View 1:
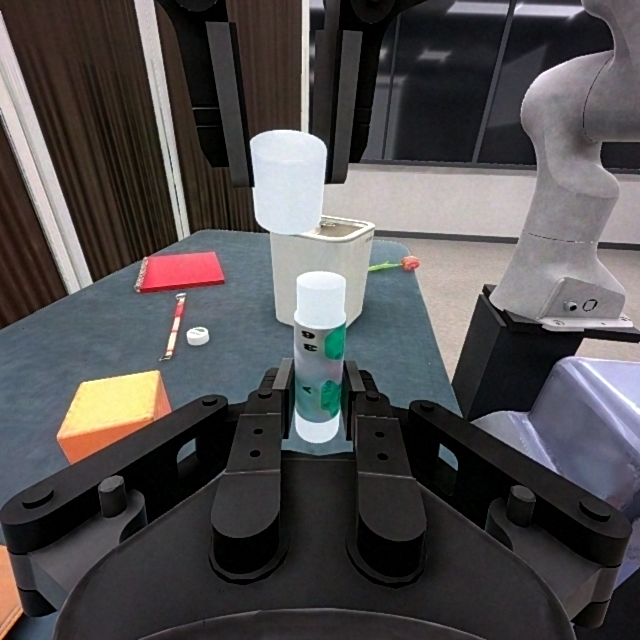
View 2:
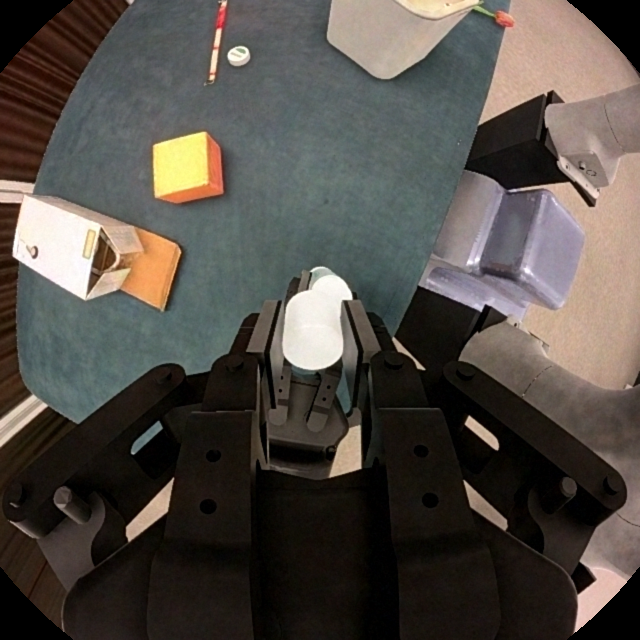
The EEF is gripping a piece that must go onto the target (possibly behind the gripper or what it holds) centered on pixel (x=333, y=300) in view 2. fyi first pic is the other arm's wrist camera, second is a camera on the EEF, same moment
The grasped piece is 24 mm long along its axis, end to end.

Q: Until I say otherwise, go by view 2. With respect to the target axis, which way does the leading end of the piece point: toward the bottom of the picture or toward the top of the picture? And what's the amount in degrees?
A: up, 21°
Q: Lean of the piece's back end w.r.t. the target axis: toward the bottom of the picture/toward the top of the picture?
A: down
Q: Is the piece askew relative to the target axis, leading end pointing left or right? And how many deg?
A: right, 3°
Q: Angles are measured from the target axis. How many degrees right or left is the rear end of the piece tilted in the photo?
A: 3° left.
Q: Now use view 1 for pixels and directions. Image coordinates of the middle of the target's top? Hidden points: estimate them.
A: (321, 279)
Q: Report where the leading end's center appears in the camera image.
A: (288, 215)
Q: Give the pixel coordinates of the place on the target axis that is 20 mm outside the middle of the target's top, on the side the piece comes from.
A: (323, 230)
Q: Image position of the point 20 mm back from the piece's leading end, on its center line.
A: (288, 157)
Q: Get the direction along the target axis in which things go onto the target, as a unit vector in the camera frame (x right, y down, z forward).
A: [-0.03, 0.87, 0.49]
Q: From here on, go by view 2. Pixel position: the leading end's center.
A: (312, 312)
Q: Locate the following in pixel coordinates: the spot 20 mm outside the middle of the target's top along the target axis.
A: (339, 308)
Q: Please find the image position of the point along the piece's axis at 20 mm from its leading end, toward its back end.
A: (312, 342)
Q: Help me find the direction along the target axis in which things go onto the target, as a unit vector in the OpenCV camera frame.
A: [-0.09, -0.27, 0.96]
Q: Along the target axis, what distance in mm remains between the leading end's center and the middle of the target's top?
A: 25.7 mm
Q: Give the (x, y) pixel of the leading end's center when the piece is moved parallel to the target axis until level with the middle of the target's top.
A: (309, 300)
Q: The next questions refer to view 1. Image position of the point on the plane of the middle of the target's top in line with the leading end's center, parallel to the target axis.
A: (289, 281)
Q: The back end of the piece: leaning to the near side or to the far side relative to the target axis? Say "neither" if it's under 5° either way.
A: near side
